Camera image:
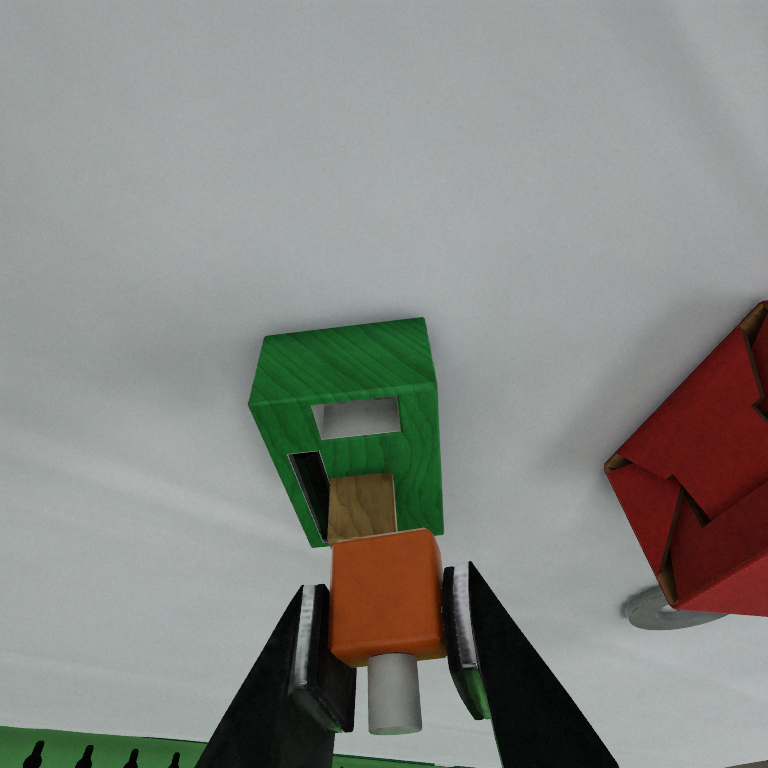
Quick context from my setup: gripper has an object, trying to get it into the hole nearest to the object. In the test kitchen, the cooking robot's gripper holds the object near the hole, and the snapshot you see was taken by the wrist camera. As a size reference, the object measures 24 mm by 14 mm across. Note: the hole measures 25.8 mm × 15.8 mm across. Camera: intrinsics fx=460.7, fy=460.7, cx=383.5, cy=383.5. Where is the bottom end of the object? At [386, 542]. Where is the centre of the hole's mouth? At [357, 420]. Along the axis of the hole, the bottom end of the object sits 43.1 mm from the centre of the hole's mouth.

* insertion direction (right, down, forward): [-0.05, -0.68, 0.74]
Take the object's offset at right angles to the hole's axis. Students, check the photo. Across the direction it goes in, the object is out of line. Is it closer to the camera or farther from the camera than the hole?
Closer
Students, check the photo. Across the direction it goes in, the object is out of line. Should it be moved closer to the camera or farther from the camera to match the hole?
Farther
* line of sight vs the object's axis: 67°
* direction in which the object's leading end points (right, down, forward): [-0.04, -0.74, 0.67]
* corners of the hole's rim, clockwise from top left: [309, 406], [397, 396], [402, 433], [320, 442]
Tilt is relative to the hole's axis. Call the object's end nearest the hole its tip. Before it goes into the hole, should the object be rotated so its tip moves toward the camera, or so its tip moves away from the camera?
It should be rotated so its tip moves away from the camera.
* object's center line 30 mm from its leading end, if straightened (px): [394, 690]
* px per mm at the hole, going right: 3.2
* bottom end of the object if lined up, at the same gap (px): [358, 551]
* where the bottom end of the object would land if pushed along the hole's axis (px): [379, 411]
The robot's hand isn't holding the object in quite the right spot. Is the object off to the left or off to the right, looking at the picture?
It's off to the right.
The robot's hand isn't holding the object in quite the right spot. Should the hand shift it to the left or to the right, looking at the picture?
It should shift it to the left.
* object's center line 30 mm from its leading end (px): [393, 693]
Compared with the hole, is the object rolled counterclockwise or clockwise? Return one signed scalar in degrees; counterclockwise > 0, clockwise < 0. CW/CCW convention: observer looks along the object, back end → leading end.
+8
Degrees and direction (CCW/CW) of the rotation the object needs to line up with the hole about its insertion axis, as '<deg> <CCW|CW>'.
8 CW
